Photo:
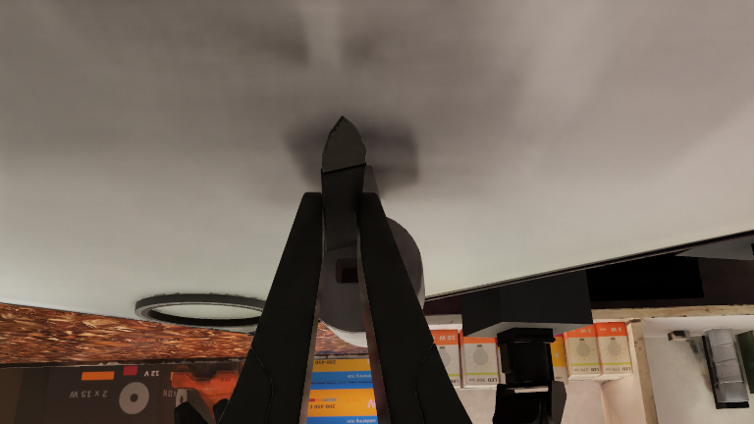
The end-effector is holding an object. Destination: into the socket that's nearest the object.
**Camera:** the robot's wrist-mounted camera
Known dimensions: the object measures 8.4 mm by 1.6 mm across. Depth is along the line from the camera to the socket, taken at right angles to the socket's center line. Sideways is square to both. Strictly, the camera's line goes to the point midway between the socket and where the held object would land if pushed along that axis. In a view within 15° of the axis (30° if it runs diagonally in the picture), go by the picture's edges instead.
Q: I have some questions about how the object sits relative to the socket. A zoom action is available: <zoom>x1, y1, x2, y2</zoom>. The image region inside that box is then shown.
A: <zoom>270, 190, 410, 330</zoom>
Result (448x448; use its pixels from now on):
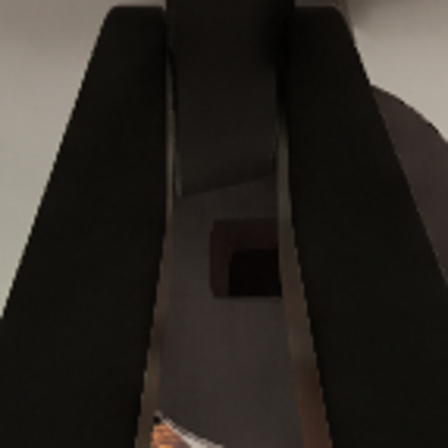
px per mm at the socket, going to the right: 11.3
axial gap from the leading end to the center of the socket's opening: 4.9 mm
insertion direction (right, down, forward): [0.10, 0.34, 0.93]
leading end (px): [223, 179]

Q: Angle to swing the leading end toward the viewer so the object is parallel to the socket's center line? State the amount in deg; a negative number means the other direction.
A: 7

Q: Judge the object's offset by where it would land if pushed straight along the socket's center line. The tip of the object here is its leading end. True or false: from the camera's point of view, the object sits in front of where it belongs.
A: False

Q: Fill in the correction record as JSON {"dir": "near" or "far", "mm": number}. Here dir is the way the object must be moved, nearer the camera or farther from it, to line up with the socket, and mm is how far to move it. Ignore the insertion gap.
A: {"dir": "near", "mm": 7.4}
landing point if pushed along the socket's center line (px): [231, 195]

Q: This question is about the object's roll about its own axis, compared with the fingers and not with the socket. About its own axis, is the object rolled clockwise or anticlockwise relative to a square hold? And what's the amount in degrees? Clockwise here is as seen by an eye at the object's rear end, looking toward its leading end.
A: anticlockwise, 13°

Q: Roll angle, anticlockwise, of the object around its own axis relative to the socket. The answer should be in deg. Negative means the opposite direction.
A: 15

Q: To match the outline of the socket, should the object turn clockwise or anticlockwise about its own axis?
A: clockwise

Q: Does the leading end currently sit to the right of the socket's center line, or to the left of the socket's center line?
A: left

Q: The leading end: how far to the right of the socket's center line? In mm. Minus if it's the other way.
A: -1.9
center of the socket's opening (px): [287, 256]
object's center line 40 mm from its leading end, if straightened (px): [130, 8]

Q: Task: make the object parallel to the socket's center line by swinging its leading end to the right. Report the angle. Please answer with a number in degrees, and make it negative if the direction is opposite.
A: 7

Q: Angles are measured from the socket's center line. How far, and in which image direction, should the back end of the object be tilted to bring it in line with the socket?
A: 7° to the left
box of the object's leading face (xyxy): [174, 159, 271, 199]
